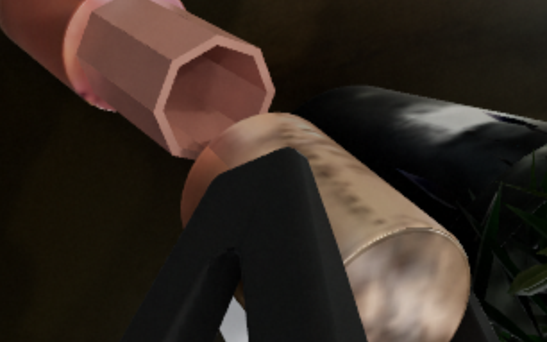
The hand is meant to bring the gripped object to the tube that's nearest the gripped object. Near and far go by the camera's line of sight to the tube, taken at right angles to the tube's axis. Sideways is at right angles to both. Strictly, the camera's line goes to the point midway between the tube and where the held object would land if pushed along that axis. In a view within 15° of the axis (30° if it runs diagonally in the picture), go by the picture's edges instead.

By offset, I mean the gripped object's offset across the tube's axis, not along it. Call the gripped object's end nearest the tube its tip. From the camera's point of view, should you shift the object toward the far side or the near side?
The near side
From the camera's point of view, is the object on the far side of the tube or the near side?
The far side
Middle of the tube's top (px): (216, 100)
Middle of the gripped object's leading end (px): (257, 188)
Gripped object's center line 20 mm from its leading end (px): (324, 255)
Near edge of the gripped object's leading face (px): (199, 150)
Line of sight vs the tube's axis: 34°
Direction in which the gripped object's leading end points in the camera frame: [-0.50, -0.36, 0.79]
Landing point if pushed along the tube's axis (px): (236, 173)
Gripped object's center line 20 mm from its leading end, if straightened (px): (332, 244)
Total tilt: 5°
